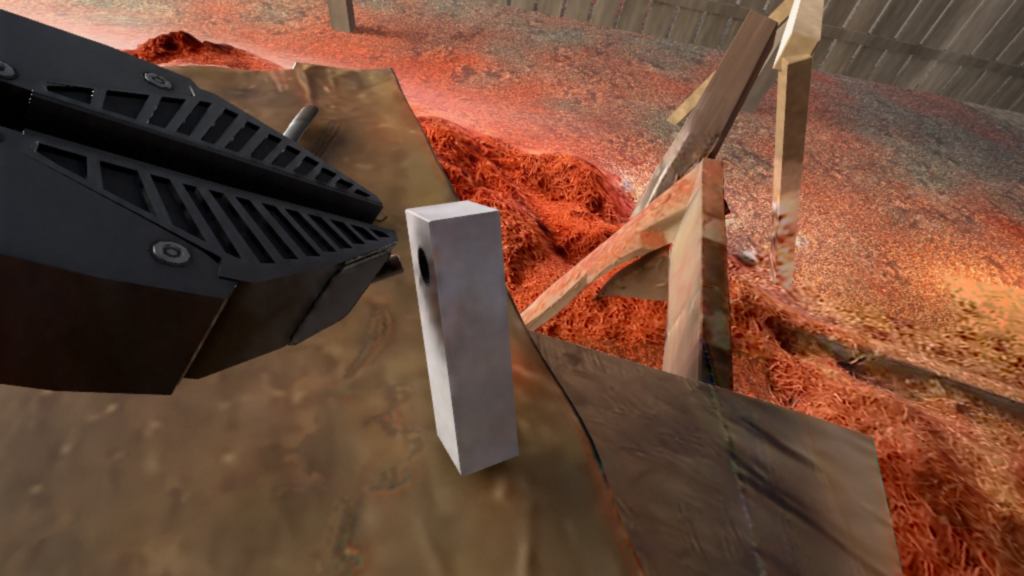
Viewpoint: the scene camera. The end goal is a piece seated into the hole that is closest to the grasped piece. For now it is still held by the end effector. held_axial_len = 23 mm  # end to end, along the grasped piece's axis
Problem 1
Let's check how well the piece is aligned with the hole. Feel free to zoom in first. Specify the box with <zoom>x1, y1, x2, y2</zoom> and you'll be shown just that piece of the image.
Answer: <zoom>340, 200, 440, 300</zoom>
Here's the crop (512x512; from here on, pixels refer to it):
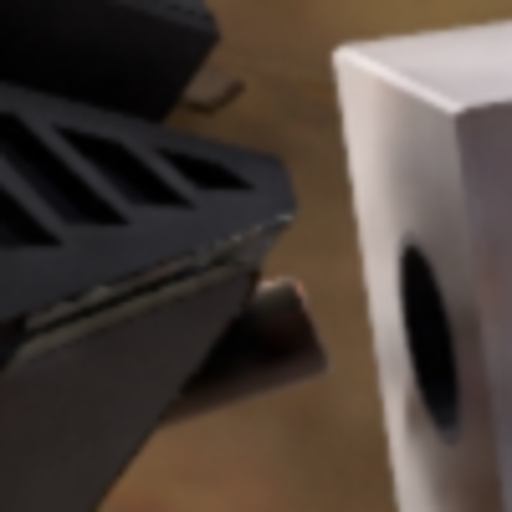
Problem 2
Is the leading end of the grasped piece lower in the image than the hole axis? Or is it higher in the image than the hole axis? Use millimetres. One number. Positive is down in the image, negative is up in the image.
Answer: -2.0
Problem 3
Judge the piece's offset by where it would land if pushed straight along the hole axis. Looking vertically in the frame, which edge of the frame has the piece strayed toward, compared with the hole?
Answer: The top edge
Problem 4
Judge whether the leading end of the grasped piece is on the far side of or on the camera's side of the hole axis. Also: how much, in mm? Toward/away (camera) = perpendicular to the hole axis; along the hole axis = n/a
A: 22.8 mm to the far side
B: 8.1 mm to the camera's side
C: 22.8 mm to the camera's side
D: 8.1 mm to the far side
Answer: D
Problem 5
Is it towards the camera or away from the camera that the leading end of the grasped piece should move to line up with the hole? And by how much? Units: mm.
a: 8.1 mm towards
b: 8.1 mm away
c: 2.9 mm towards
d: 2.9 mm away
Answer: a
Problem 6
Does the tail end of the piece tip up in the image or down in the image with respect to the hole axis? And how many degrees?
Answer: 10° down
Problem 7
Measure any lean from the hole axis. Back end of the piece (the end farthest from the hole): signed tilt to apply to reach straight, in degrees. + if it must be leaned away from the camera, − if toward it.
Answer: -12°
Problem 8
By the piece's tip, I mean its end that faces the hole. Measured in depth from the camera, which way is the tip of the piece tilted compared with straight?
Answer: Toward the camera
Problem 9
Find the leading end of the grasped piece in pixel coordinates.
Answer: (315, 322)
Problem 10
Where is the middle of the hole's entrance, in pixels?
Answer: (428, 339)
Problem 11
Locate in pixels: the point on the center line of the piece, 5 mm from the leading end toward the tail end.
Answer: (226, 356)
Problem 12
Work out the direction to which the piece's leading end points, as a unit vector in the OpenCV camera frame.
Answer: [0.91, -0.37, 0.19]
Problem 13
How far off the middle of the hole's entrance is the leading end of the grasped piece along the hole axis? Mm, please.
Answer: 3.9 mm
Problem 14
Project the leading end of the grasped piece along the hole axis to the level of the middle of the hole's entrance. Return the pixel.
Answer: (385, 309)
